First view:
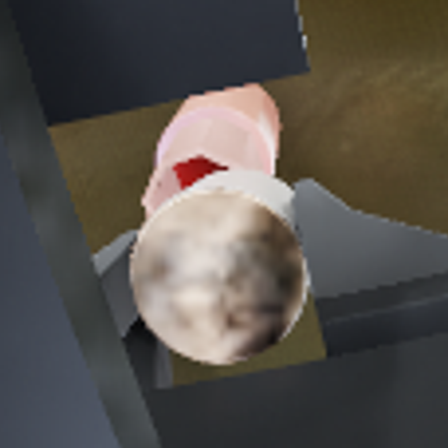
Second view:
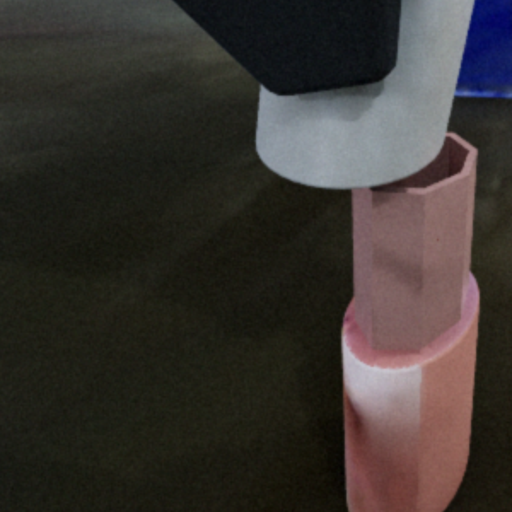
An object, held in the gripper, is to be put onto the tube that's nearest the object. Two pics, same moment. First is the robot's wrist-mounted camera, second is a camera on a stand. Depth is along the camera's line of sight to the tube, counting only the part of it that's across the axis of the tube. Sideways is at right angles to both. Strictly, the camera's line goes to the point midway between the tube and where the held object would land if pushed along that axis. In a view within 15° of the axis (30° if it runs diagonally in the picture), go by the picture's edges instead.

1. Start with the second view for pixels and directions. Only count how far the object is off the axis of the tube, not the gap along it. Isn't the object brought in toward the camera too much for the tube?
Yes

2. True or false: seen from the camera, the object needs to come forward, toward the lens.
False

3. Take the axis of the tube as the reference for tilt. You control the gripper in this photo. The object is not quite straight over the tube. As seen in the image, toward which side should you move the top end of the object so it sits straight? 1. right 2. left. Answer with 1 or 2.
2

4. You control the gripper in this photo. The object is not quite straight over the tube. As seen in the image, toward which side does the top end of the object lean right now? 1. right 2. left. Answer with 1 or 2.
1

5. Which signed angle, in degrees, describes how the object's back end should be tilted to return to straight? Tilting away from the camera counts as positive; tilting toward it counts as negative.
+4°

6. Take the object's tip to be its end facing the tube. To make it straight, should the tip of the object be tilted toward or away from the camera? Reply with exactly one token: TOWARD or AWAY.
TOWARD

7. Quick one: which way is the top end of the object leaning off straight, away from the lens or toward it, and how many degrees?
Toward the lens, 4°

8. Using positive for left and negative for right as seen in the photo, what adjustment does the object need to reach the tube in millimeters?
-9.2 mm
